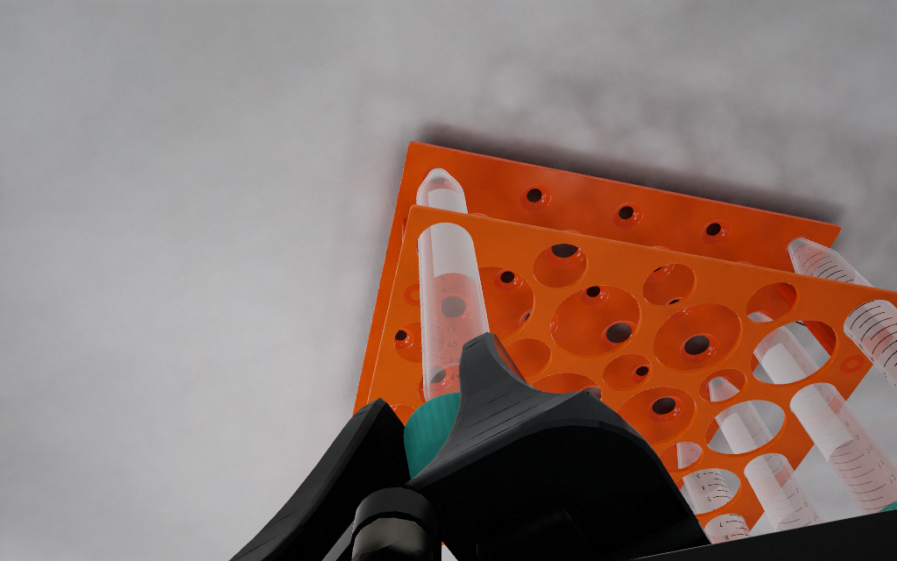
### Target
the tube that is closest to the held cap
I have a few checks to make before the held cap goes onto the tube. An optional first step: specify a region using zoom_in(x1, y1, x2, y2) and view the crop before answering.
zoom_in(350, 340, 540, 530)
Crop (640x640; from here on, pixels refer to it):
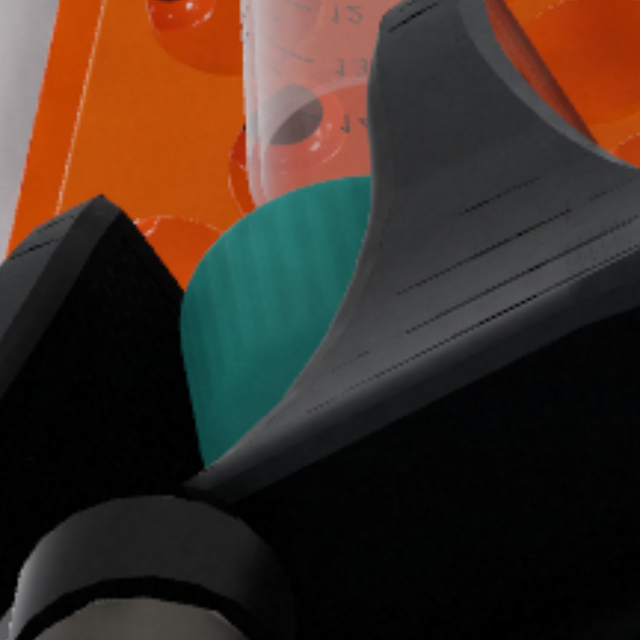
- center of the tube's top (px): (376, 171)
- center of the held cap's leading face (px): (356, 307)
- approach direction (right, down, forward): [-0.05, -0.55, 0.83]
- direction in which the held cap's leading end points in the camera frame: [-0.13, -0.52, 0.85]
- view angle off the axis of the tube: 42.8 degrees
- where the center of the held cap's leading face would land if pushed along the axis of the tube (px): (343, 155)
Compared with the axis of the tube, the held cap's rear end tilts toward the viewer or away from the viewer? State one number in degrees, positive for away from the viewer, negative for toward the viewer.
-1.5
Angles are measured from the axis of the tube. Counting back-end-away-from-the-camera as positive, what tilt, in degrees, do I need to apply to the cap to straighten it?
1.5 degrees
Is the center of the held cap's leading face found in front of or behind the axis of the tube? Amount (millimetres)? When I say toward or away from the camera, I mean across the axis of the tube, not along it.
in front, 1.7 mm
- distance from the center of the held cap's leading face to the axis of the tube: 2.7 mm
